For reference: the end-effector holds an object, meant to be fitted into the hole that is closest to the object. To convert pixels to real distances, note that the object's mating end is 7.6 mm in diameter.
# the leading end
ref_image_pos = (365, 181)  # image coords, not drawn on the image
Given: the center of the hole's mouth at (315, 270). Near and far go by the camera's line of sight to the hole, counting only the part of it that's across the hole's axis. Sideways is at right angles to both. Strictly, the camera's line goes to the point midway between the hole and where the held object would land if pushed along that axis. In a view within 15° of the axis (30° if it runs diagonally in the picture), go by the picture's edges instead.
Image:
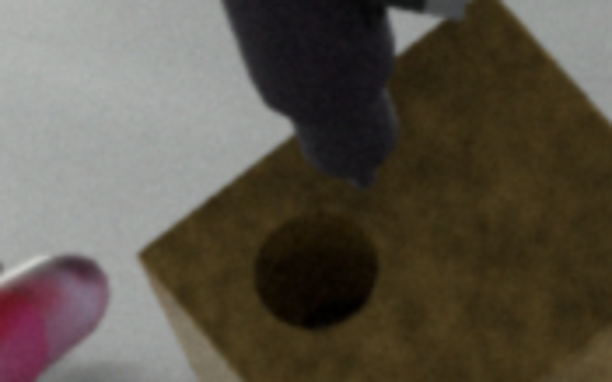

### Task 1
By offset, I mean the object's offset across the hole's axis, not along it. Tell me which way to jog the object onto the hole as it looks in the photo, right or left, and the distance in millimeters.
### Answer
Left, 6.1 millimeters
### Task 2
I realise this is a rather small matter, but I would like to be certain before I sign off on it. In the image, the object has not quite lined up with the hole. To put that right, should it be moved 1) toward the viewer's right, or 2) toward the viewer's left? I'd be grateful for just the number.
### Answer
2
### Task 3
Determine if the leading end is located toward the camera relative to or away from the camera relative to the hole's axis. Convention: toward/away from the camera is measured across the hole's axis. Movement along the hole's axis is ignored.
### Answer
away
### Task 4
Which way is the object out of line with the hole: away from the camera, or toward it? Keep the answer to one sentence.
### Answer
It is out of line away from the camera.
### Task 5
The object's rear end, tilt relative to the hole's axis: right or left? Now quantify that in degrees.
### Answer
right, 1 degree
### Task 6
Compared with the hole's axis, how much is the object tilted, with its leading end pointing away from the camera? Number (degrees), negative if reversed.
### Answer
-1
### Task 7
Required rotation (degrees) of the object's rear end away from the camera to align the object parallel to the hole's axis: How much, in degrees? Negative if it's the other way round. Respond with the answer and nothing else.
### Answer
-1
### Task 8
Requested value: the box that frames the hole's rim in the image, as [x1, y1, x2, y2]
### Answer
[253, 212, 378, 328]
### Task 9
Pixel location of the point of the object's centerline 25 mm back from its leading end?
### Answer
(313, 29)
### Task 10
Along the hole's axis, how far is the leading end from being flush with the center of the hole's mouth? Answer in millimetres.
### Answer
6.6 mm
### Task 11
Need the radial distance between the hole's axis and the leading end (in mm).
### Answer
6.5 mm
